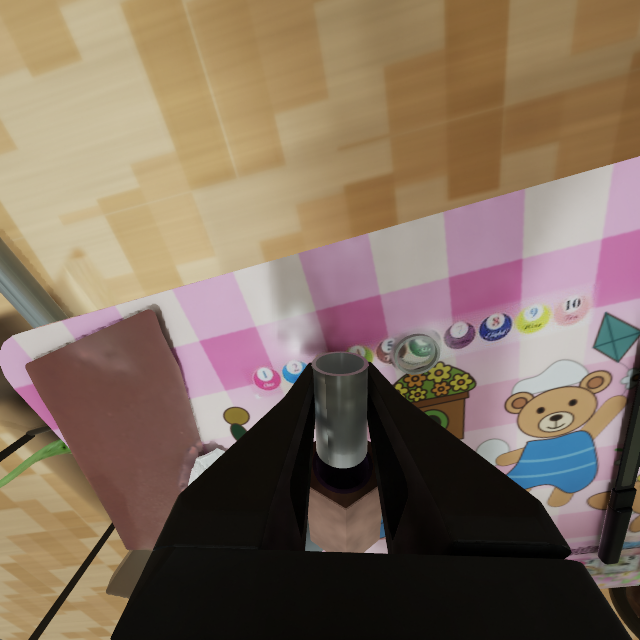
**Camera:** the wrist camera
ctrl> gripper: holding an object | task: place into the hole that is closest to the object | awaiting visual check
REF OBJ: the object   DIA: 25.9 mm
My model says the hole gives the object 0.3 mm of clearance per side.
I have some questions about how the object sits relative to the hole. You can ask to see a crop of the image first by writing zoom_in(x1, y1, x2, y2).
zoom_in(230, 300, 450, 520)
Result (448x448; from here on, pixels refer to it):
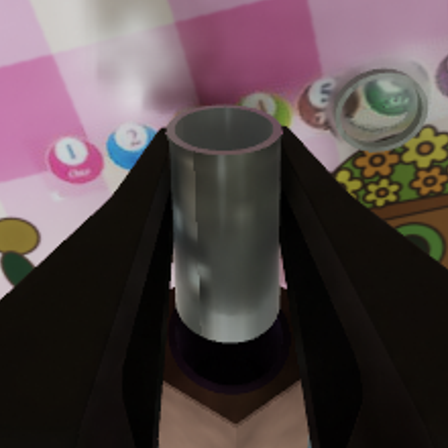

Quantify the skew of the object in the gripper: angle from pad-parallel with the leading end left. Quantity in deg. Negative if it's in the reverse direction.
-0.3

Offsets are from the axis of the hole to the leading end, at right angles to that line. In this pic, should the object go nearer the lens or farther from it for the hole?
Nearer

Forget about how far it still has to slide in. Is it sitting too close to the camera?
No

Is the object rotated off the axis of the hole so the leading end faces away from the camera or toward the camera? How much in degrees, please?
toward, 7.4 degrees

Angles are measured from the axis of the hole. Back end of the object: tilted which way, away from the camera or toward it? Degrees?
Away from the camera, 7.4°

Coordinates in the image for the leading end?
[227, 298]

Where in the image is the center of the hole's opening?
[228, 329]

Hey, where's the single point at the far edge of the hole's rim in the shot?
[227, 284]

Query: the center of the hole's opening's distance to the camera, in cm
14.0 cm

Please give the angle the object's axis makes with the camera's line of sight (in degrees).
46.7 degrees

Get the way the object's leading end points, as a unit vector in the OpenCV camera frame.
[0.04, 0.97, 0.26]

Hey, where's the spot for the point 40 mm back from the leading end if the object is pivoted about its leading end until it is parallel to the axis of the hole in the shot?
[224, 167]

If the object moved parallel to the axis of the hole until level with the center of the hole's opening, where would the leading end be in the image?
[227, 317]

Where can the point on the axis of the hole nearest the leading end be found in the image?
[228, 310]
